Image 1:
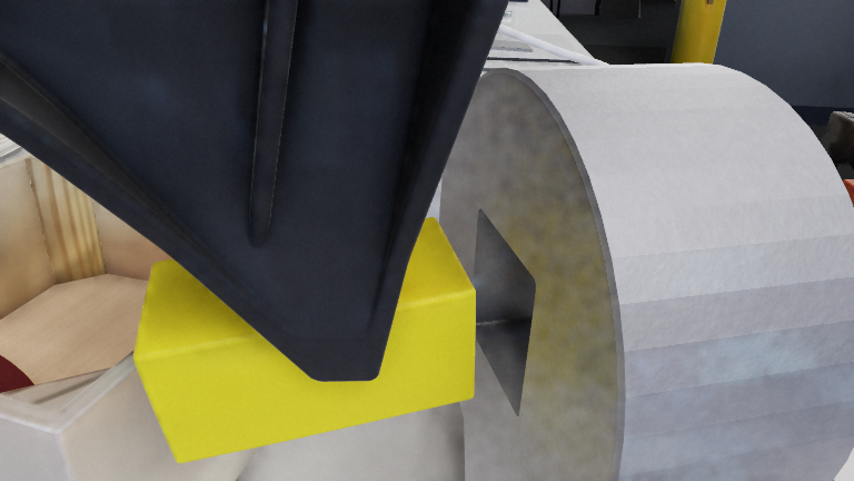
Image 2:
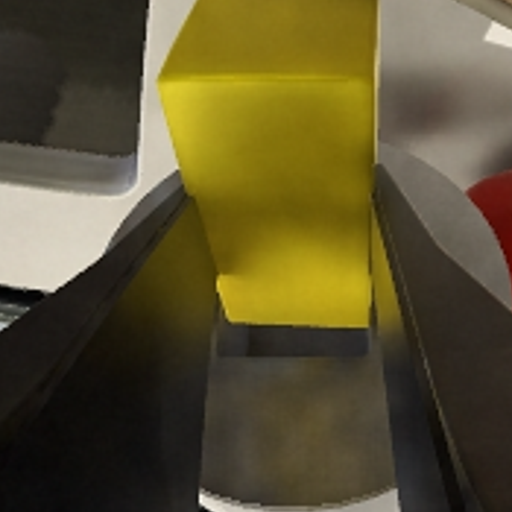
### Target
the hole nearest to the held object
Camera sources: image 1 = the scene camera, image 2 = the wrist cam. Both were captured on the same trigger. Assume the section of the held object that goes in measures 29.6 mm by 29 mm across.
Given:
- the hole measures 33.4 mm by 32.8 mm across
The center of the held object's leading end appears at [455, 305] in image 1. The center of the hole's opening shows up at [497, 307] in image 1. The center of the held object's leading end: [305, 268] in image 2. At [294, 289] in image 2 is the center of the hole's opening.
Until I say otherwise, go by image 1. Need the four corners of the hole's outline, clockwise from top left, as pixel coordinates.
[478, 205], [536, 282], [518, 420], [469, 325]
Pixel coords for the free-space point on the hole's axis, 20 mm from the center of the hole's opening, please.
[405, 318]
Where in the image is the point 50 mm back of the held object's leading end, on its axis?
[214, 351]
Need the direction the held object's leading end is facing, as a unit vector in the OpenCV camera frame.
[0.97, -0.16, 0.20]
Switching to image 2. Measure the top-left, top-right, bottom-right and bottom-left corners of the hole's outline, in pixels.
[227, 231], [367, 228], [371, 356], [215, 357]
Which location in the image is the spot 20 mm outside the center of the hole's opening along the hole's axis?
[285, 239]
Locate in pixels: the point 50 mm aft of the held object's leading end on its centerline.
[279, 76]
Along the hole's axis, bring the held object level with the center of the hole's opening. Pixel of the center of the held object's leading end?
[308, 288]
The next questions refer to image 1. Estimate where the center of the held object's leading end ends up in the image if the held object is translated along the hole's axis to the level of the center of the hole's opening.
[492, 300]
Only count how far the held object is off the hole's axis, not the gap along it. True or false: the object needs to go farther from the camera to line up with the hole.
False
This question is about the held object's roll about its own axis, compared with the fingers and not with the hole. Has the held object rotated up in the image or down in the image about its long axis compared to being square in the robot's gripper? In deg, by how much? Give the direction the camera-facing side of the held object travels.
Down, 5.0 degrees
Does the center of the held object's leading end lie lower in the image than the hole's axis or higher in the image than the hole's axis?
Higher
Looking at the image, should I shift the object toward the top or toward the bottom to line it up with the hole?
Shift it toward the bottom of the image.
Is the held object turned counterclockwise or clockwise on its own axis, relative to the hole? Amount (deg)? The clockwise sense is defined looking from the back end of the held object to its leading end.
Clockwise, 4.1 degrees
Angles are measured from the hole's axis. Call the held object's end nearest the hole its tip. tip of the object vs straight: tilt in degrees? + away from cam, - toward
-2.2°
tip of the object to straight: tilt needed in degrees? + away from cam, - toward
+2.2°
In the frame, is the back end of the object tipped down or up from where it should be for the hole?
down
